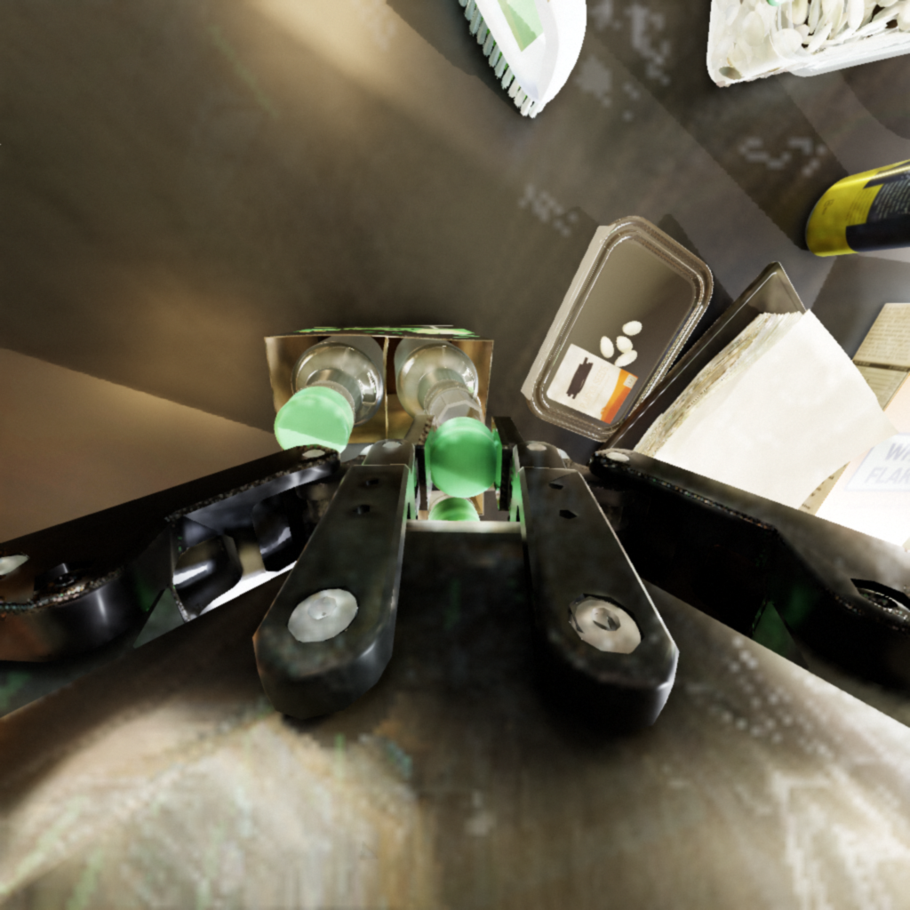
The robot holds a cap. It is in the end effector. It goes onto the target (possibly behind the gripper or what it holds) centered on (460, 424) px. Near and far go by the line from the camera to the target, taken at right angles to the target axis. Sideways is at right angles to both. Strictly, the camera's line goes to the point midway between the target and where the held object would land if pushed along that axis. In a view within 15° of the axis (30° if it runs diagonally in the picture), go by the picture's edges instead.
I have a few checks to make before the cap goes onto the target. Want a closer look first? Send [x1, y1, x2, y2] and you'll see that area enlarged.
[380, 350, 530, 500]
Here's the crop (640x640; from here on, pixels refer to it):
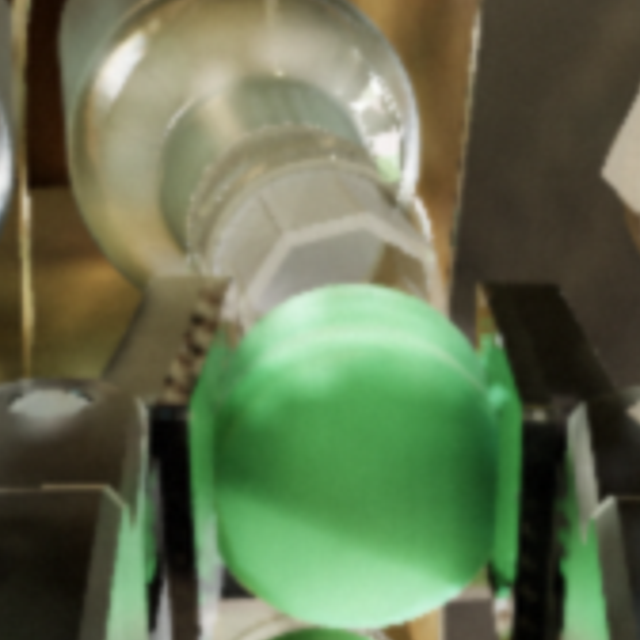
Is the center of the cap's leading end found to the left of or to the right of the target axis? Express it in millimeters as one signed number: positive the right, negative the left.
-3.7
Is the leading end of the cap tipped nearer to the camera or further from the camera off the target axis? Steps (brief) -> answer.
Leading end at [353, 416]
10 mm back along its center line: [354, 456]
If it were straight, that would be at [377, 463]
The difference has a component of 16.0 px nearer to the camera
At about 10.3 px/mm, that's 16.0 / 10.3 = 1.6 mm
Its rear end leans asin(1.6 / 10) = 9° that way, so its leading end points further from the camera
=> Further
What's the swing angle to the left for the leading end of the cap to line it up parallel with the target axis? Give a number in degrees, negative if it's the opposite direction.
+8
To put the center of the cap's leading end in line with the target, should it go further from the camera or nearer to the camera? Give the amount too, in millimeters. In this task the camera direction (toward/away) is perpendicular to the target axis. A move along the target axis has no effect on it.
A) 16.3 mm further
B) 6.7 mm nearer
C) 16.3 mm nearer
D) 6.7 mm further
B
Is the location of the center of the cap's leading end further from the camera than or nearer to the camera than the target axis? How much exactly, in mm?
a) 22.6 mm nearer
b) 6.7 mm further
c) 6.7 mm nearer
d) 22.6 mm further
b
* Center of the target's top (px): [345, 318]
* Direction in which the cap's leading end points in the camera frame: [0.01, -0.36, 0.93]
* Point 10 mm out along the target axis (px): [368, 357]
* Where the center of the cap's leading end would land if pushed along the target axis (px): [342, 394]
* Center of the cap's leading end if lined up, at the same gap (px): [357, 338]
